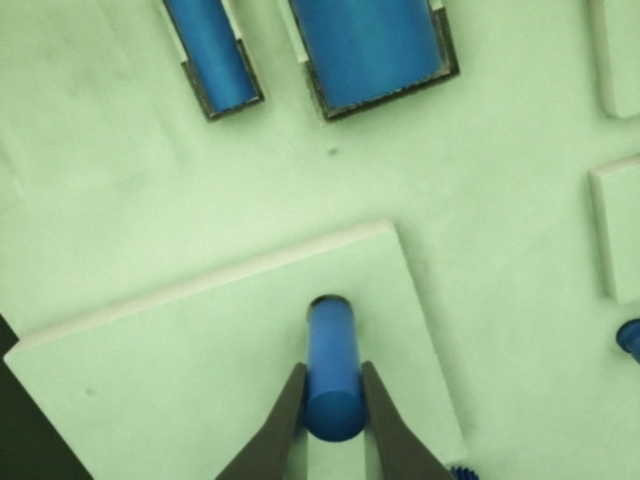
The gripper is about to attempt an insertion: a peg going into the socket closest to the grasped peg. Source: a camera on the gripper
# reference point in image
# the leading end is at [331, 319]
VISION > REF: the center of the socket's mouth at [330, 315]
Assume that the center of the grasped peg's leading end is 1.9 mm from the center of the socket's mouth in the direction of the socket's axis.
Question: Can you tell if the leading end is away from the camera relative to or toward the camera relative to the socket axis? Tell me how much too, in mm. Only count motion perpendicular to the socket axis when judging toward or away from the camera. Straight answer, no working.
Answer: 0 mm

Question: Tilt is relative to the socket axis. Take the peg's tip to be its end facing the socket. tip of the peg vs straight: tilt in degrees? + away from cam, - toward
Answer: +5°

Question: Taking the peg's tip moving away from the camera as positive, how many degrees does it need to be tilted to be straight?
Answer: -5°
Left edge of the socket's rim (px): [306, 316]
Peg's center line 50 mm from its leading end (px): [335, 416]
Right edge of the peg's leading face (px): [354, 319]
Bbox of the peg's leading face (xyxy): [308, 298, 354, 340]
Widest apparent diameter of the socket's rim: 48 px
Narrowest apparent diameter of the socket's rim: 41 px
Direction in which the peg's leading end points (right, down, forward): [0.01, -0.31, 0.95]
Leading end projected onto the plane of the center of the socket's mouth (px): [331, 316]
